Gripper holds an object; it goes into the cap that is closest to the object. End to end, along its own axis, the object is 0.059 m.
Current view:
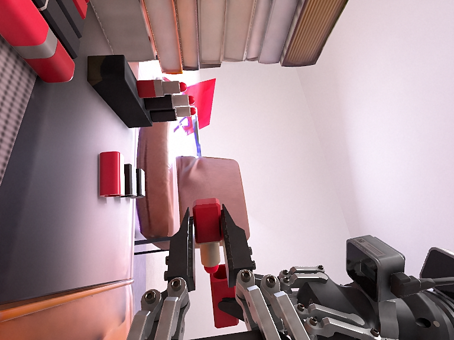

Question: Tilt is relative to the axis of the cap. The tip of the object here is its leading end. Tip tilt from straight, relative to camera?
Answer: 4.5° toward the camera.
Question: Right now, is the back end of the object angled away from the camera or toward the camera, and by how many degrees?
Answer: Away from the camera, 4.5 degrees
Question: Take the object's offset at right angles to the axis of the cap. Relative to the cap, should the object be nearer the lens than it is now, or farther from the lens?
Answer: Farther
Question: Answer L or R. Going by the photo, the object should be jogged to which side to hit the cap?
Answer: R
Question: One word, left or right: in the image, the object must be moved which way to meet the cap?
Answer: right
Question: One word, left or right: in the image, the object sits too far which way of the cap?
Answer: left
